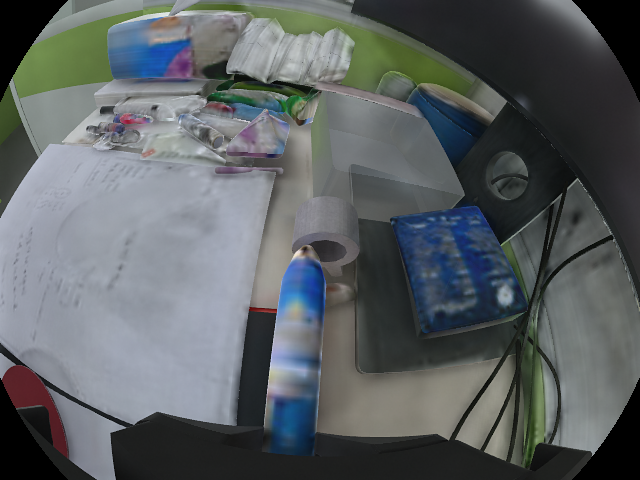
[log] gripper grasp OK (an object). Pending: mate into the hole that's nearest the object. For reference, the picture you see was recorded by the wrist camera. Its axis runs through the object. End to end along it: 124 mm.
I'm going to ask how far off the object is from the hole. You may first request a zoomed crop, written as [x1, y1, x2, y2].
[160, 160, 400, 400]
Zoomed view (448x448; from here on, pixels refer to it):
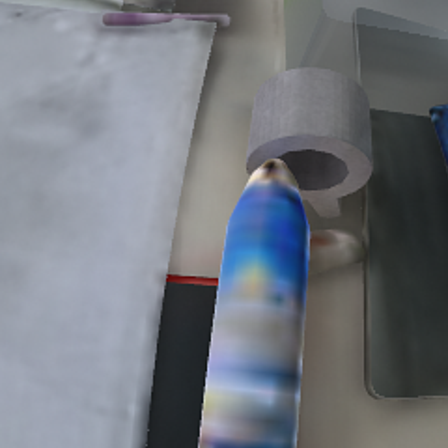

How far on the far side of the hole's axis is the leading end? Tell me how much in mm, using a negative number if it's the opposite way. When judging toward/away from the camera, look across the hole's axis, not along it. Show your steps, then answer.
Leading end at [275, 163], hole at [308, 171]
Gap along the axis ≈ 0.8 mm
Pushed straight in, it lands at [275, 161]
Its miss has a component of 8.0 px towards the camera
Scale that way ≈ 1.66 px/mm
Offset = 8.0 / 1.66 = 4.8 mm
Final answer: -4.8

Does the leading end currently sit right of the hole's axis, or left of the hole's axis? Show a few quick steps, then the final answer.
Leading end at [275, 163], hole at [308, 171]
Gap along the axis ≈ 0.8 mm
Pushed straight in, it lands at [275, 161]
Its miss has a component of 34.0 px left
Scale that way ≈ 3.16 px/mm
Offset = 34.0 / 3.16 = 10.8 mm
Final answer: left

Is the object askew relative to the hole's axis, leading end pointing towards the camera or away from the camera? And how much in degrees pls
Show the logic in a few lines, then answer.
If it were straight, the object would be seen about 58° from end-on
It's seen about 58° from end-on
Its back end leans 58 - 58 = 0°
Final answer: 0°

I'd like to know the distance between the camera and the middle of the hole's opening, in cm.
14.4 cm

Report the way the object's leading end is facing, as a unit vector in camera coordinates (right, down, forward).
[0.07, -0.83, 0.56]
